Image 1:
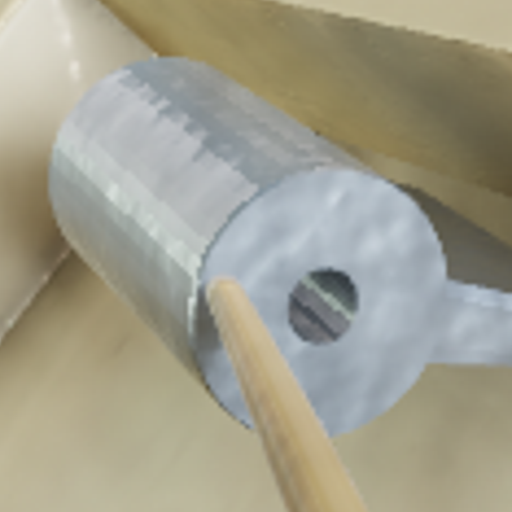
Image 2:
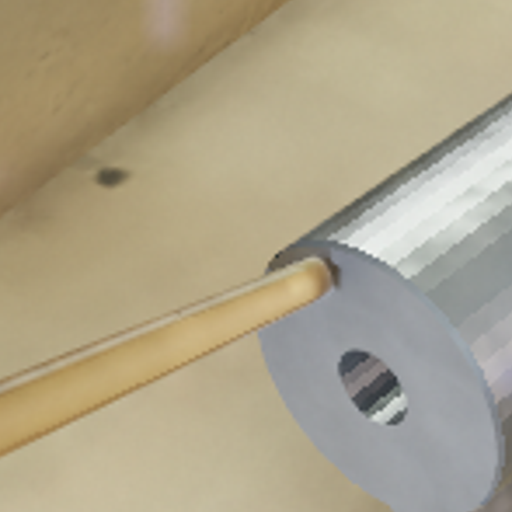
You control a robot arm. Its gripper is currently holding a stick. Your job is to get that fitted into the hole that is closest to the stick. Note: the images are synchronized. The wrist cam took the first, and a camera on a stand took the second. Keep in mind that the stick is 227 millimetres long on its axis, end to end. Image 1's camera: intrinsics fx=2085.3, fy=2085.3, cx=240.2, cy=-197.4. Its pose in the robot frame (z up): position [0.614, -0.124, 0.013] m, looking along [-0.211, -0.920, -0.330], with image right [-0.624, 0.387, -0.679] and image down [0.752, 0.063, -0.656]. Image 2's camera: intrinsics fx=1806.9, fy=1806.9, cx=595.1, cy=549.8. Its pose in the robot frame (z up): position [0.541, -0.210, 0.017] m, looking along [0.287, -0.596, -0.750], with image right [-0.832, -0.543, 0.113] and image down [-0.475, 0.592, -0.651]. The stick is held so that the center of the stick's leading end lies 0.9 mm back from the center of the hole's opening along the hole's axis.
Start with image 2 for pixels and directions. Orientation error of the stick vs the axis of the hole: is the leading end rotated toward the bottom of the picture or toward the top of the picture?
down
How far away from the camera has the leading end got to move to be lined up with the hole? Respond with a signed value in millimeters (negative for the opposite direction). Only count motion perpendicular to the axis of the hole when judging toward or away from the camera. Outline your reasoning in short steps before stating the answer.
Image 2: leading end at (320, 276), hole at (372, 387)
Image 1: leading end at (223, 290), hole at (323, 306)
Let g be the gap along the axis, d the offset away from image 2's camera, and s the offset downward in image 2
s ≈ -9.3 mm
In image 2 it looks -2.2 mm out along the axis: 0.83 g + 0.55 d + 0.02 s = -2.2
In image 1 it looks 4.6 mm across the axis (down is positive): 0.59 d - 0.81 s = 4.6
Solving: g = 0.9 mm, d = -5.0 mm
Final answer: 5.0
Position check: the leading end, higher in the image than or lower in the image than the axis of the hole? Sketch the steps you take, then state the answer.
Leading end at (320, 276), hole at (372, 387)
Gap along the axis ≈ 0.9 mm
Pushed straight in, it lands at (328, 270)
Its miss has a component of 120.4 px toward the top of the picture
Scale that way ≈ 12.9 px/mm
Offset = 120.4 / 12.9 = 9.3 mm
Final answer: higher
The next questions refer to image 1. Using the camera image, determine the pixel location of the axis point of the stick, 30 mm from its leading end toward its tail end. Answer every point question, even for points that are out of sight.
(298, 453)
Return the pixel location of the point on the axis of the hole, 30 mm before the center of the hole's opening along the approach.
(472, 431)
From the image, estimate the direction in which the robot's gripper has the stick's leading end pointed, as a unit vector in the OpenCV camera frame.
[-0.20, -0.19, 0.96]
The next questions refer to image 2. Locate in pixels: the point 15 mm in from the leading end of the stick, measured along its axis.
(156, 348)
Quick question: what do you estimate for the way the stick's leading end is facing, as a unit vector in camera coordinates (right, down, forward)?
[0.70, -0.43, 0.56]
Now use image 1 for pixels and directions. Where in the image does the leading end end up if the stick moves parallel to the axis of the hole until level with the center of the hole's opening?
(219, 287)
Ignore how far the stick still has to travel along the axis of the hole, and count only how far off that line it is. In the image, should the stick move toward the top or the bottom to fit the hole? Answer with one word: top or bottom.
bottom
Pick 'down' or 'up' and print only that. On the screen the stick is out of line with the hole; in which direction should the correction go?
down
